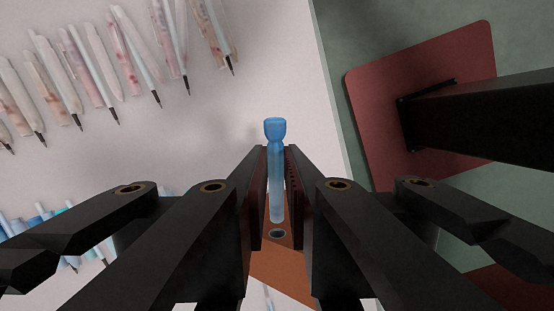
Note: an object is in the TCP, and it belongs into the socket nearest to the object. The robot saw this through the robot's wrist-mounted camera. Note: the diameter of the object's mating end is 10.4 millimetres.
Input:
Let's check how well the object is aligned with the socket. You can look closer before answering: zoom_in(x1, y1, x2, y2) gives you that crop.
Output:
zoom_in(220, 160, 320, 260)
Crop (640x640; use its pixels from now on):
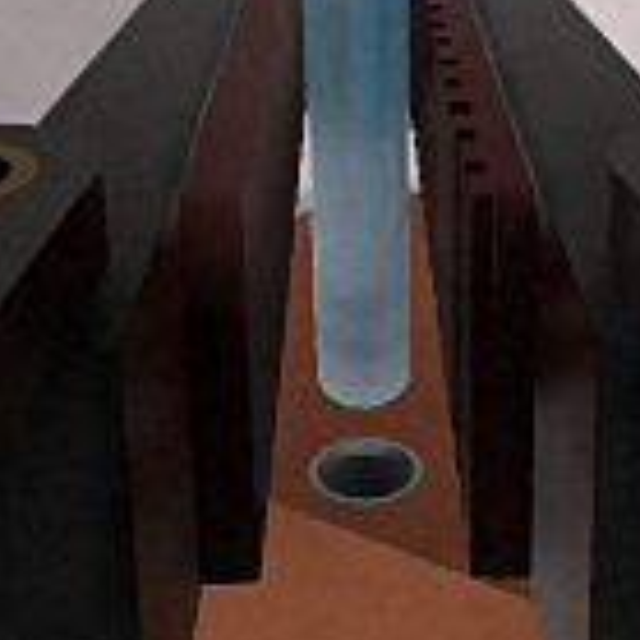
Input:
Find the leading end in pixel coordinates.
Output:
x=363, y=374
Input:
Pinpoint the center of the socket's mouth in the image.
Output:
x=366, y=469
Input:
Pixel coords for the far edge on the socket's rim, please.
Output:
x=365, y=441
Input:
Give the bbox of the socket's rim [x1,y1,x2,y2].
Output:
[317, 441, 414, 499]
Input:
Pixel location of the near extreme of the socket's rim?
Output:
x=366, y=500
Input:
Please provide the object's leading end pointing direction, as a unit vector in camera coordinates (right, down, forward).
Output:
[0.02, 0.91, 0.40]
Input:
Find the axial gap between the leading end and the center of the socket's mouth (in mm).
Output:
14
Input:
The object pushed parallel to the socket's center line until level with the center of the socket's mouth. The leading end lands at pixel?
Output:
x=366, y=482
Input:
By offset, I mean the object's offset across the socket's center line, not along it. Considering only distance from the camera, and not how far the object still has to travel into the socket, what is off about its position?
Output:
It is too close to the camera
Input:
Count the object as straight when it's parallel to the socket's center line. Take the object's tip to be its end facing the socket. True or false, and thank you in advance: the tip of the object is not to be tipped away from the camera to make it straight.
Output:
True
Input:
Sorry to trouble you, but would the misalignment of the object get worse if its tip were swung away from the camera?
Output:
Yes
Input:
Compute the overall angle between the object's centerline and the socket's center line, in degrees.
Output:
12
